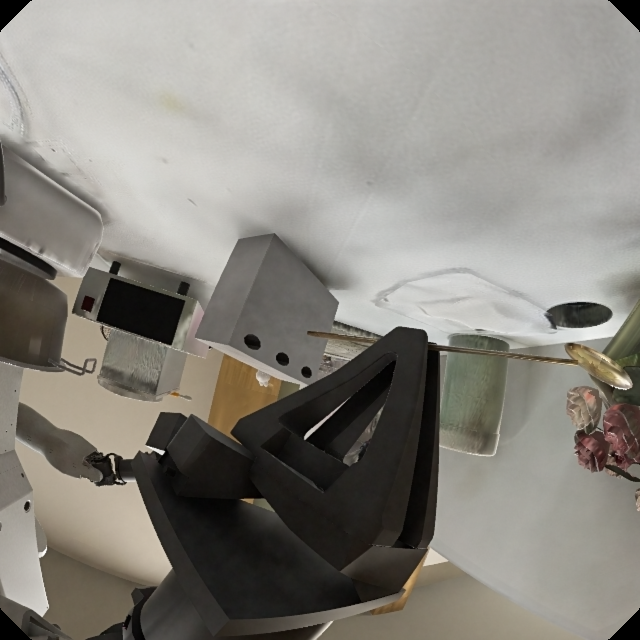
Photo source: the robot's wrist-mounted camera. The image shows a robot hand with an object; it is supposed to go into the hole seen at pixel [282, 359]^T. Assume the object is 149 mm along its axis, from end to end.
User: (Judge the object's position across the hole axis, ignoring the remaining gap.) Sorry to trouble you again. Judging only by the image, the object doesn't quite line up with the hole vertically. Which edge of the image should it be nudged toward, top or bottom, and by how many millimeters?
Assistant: Bottom, 16.6 mm

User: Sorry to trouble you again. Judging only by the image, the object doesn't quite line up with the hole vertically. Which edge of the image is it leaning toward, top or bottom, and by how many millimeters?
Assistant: Top, 16.6 mm

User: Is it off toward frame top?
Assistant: Yes

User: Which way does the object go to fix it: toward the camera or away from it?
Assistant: Away from the camera, 2.9 mm.

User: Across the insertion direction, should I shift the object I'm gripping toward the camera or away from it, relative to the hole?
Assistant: I should shift it away from the camera.

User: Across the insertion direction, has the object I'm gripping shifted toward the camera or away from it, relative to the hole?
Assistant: It has shifted toward the camera.

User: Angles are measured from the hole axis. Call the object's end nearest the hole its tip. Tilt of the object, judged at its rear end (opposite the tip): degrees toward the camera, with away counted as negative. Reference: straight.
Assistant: 12°
